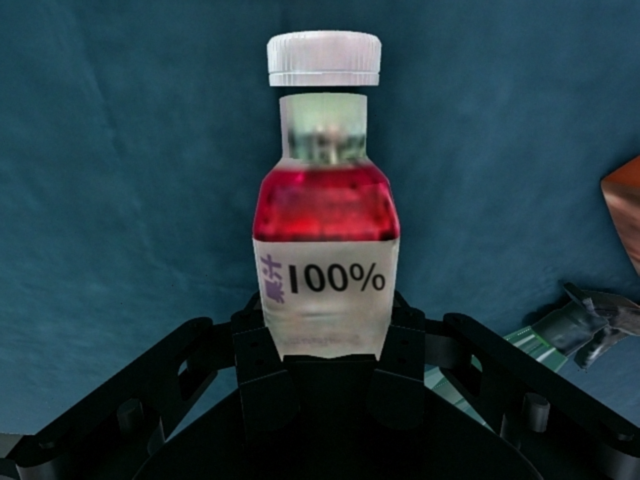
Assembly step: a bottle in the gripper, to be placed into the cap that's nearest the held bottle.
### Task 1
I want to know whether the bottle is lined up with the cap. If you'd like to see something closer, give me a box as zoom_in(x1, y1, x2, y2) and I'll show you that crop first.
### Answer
zoom_in(140, 10, 500, 370)
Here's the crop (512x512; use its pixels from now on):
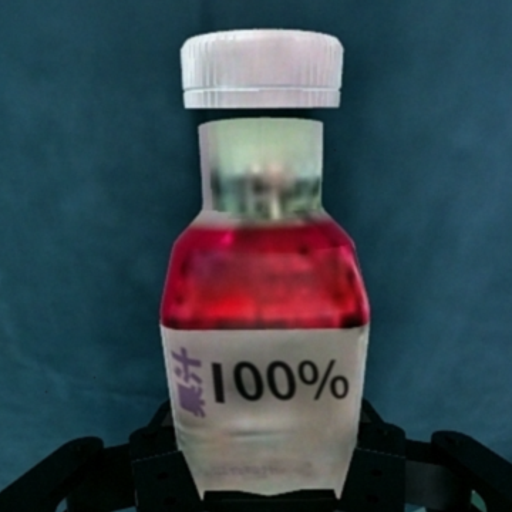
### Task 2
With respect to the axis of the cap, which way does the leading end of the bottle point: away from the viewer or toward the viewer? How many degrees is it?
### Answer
7° away
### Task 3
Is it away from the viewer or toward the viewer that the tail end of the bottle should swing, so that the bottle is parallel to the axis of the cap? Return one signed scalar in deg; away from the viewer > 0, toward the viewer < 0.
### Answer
7
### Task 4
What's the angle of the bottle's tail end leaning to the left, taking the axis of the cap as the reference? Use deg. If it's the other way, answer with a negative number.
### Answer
-1
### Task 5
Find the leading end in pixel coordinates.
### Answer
[260, 125]
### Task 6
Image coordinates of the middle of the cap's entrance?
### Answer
[261, 106]
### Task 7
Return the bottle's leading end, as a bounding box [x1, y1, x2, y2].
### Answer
[198, 117, 322, 130]
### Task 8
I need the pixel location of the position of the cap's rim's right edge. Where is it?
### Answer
[329, 106]
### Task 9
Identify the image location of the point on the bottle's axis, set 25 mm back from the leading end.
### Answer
[261, 220]
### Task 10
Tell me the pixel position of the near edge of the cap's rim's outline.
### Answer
[261, 106]
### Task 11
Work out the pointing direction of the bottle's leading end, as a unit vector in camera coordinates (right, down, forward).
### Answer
[-0.02, -0.91, -0.42]
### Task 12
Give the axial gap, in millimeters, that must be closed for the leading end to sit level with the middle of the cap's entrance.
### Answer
4.2 mm
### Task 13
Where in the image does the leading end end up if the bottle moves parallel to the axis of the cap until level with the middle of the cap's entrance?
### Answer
[260, 106]
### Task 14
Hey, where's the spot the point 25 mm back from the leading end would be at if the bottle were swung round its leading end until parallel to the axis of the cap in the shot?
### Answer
[259, 218]
